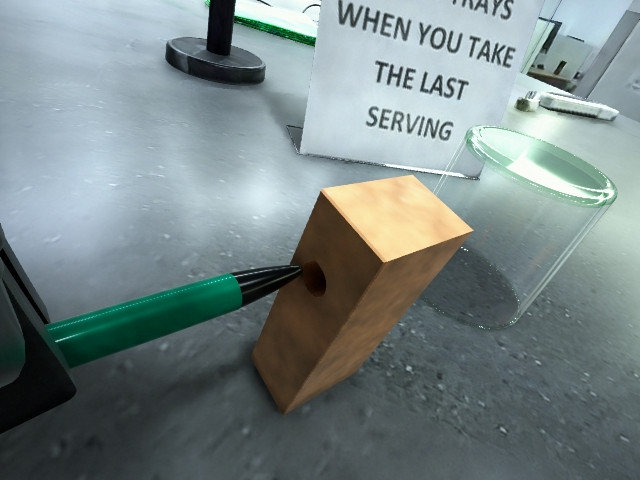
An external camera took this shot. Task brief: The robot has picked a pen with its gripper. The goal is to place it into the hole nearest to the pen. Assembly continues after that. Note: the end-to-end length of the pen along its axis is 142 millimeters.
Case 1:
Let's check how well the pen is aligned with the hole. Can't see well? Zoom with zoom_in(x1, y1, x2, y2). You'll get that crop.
zoom_in(170, 160, 370, 360)
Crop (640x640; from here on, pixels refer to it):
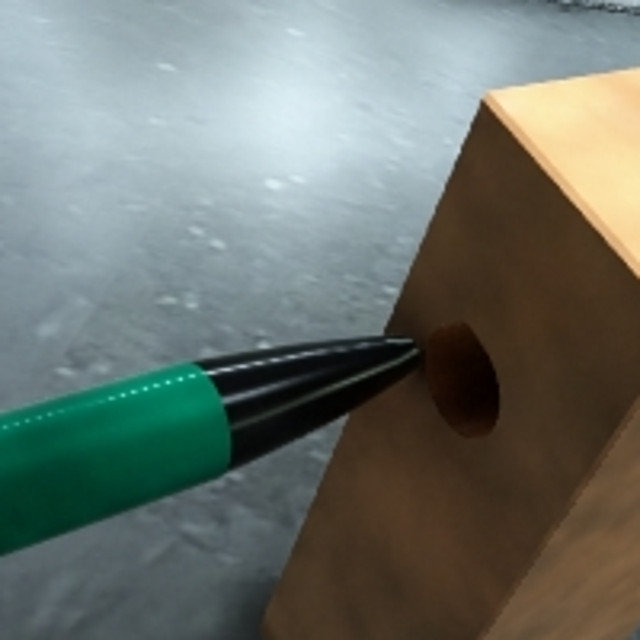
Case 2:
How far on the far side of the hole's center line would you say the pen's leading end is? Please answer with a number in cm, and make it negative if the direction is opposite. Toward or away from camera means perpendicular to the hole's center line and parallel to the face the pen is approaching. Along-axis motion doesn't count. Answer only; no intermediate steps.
0.6
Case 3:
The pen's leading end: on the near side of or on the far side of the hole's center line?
Far side
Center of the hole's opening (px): (461, 378)
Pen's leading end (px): (410, 353)
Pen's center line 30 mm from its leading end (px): (110, 448)
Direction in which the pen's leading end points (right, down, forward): [0.74, -0.20, 0.64]
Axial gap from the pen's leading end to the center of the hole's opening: 0.0 cm
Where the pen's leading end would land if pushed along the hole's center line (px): (413, 352)
